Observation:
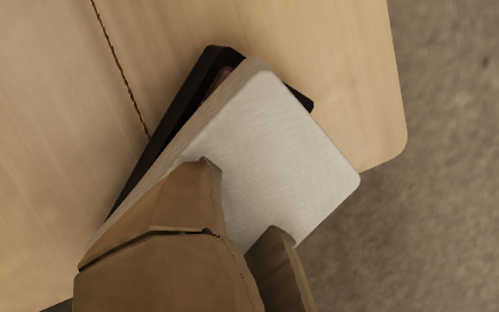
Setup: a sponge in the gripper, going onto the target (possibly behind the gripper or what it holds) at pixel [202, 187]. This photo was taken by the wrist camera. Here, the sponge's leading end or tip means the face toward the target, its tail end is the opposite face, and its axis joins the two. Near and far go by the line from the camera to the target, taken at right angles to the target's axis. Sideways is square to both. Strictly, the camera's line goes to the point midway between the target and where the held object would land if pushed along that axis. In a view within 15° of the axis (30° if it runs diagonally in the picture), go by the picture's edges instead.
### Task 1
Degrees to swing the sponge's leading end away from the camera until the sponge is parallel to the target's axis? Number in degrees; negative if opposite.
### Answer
9
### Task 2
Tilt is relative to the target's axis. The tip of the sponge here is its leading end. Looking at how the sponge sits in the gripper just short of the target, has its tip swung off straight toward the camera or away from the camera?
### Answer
Its tip has swung 9° toward the camera.
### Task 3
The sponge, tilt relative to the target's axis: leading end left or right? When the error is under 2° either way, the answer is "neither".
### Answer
Right
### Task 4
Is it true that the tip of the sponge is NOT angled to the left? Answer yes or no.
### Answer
yes
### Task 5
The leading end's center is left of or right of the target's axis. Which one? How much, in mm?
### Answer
7.2 mm right
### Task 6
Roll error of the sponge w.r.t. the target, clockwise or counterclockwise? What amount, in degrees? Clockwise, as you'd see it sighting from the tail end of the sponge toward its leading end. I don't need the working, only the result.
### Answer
6° clockwise
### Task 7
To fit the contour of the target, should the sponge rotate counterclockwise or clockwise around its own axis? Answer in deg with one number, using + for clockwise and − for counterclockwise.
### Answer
-6
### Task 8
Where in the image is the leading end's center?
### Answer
(221, 195)
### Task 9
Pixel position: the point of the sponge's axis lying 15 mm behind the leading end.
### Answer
(227, 216)
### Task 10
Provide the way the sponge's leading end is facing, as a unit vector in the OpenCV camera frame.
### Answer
[-0.16, -0.45, 0.88]
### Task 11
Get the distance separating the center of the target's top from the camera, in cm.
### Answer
18.5 cm
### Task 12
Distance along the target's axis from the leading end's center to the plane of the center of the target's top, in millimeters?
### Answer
13.0 mm
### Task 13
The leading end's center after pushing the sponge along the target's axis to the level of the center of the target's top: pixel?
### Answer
(216, 183)
